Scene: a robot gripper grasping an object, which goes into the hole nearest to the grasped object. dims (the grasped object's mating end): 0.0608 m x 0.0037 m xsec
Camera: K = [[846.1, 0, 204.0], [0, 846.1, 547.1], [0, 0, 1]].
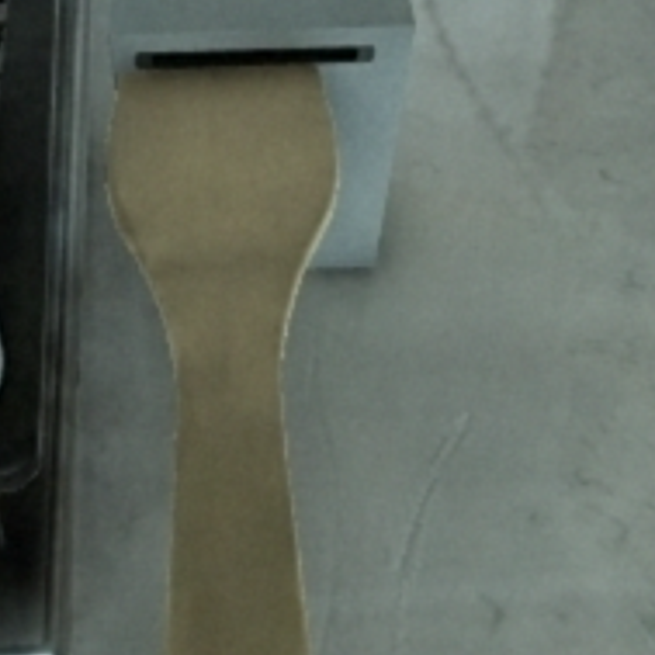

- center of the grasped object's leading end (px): [218, 70]
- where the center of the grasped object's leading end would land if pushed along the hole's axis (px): [218, 69]
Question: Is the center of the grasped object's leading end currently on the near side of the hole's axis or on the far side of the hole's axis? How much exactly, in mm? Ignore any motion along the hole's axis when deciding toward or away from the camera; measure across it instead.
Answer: 2.9 mm to the far side
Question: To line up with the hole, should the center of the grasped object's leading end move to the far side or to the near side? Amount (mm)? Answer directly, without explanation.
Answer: 2.9 mm to the near side
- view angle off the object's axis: 24.4°
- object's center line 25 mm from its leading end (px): [219, 112]
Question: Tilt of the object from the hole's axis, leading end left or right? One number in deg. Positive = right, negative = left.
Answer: -1.0
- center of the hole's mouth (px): [253, 57]
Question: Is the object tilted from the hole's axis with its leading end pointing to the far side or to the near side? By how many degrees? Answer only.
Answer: 4.3° to the far side
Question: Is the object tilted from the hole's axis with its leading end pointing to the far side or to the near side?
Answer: far side
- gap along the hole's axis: 0.6 mm
